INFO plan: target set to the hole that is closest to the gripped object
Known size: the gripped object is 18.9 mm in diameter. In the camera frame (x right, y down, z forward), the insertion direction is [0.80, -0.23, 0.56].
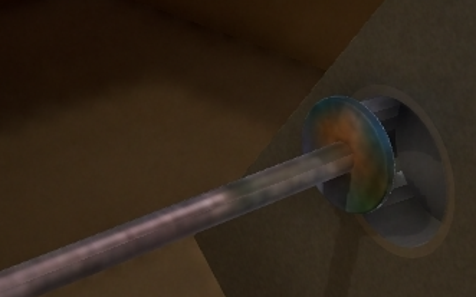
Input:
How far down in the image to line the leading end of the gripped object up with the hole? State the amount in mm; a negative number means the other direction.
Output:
+5
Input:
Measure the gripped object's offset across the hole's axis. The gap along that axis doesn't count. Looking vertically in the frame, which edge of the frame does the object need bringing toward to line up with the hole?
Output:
The bottom edge
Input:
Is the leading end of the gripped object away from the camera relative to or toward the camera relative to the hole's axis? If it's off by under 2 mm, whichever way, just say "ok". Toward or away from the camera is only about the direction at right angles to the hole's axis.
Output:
away
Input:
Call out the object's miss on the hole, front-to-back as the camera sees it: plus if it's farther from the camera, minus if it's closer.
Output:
+4 mm
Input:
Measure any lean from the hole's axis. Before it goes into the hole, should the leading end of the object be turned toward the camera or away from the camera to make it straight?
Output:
toward
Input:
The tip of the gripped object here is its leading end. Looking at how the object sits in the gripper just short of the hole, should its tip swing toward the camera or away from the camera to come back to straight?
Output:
Its tip should swing 4° toward the camera.
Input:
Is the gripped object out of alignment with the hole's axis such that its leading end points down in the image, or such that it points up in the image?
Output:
up
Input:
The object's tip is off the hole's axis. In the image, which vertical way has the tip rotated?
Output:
Up
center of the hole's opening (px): (392, 171)
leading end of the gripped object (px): (351, 153)
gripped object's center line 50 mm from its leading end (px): (96, 254)
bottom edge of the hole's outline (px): (417, 246)
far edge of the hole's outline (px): (347, 185)
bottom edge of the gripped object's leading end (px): (373, 210)
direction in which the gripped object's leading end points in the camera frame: [0.74, -0.27, 0.62]
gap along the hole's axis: 3 mm
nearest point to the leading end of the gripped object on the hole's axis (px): (375, 177)
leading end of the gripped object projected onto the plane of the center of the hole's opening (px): (368, 148)
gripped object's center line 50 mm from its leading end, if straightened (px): (76, 239)
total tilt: 5°
